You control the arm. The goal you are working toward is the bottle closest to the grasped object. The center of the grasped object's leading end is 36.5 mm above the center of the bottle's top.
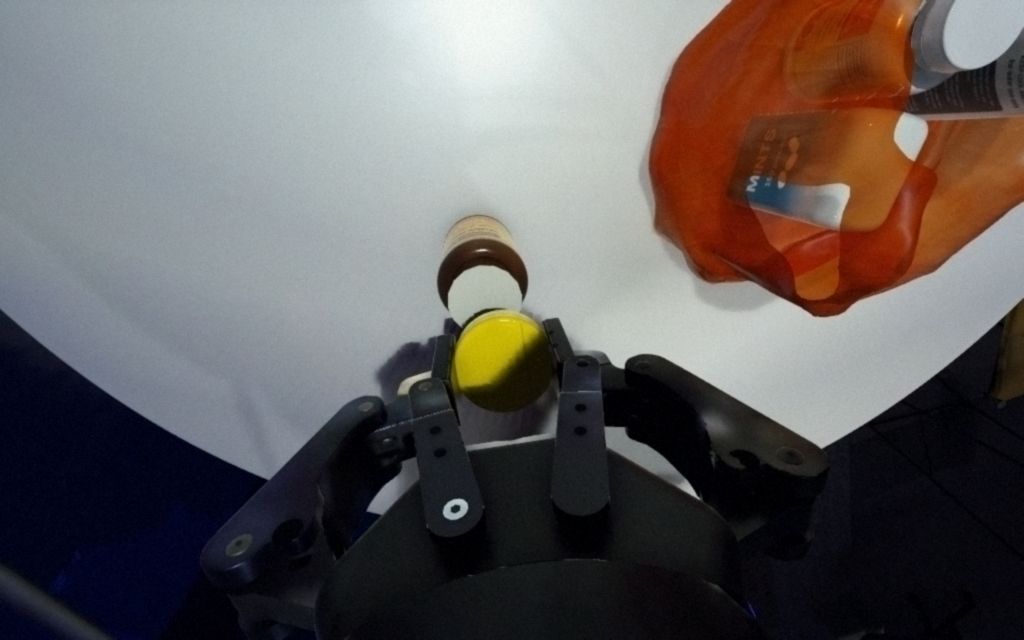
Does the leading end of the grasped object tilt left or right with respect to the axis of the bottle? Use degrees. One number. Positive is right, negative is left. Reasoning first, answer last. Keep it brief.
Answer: Leading end at (502, 355)
10 mm back along its center line: (503, 363)
If it were straight, that would be at (504, 367)
The difference has a component of 0.5 px left
At about 2.48 px/mm, that's 0.5 / 2.48 = 0.2 mm
Its rear end leans asin(0.2 / 10) = 1° that way, so its leading end points right
Final answer: 1
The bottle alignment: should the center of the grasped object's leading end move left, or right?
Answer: left
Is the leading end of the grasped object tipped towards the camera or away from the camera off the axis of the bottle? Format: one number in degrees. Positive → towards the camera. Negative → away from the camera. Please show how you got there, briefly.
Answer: Leading end at (502, 355)
10 mm back along its center line: (503, 363)
If it were straight, that would be at (504, 367)
The difference has a component of 4.3 px towards the camera
At about 2.16 px/mm, that's 4.3 / 2.16 = 2.0 mm
Its rear end leans asin(2.0 / 10) = 12° that way, so its leading end points away from the camera
Final answer: -12
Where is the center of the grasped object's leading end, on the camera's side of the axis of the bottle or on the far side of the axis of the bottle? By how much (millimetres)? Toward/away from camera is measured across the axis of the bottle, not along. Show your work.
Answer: Leading end at (502, 355), bottle at (485, 301)
Gap along the axis ≈ 36.5 mm
Pushed straight on, it lands at (497, 321)
Its miss has a component of 21.3 px away from the camera
Scale that way ≈ 1.85 px/mm
Offset = 21.3 / 1.85 = 11.5 mm
Final answer: far side, 11.5 mm
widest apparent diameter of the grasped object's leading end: 93 px
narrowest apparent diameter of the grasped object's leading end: 89 px
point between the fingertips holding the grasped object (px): (501, 346)
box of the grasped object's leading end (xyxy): [456, 309, 549, 399]
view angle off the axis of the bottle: 21°
